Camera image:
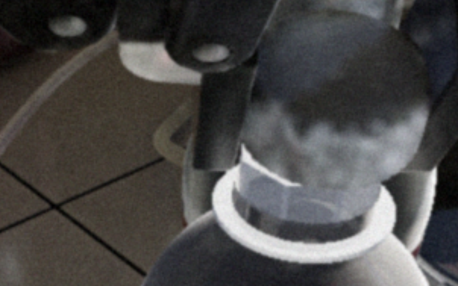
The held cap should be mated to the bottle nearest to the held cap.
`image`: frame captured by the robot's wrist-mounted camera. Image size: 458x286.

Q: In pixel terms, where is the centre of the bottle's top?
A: (311, 148)
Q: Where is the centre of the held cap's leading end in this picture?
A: (326, 122)
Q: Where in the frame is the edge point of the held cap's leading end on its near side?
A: (314, 190)
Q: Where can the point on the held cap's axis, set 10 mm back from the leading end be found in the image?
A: (337, 74)
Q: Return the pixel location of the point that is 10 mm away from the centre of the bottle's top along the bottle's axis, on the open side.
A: (319, 94)
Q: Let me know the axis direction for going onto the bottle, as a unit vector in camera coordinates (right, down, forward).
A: [0.00, 0.74, 0.68]
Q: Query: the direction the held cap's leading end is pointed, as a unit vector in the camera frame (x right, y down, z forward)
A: [0.00, 0.54, 0.84]
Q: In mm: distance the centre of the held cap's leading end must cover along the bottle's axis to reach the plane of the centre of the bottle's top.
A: 6 mm
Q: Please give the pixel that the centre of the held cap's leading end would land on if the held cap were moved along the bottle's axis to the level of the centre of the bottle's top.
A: (320, 156)
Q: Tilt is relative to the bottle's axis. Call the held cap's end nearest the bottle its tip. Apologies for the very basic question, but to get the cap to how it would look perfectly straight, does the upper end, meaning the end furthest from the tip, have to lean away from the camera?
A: Yes
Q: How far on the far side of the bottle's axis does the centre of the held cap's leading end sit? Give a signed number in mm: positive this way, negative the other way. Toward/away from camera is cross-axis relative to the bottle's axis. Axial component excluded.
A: -2
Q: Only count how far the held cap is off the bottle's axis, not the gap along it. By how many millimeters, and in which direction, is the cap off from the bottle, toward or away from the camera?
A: 2 mm toward the camera
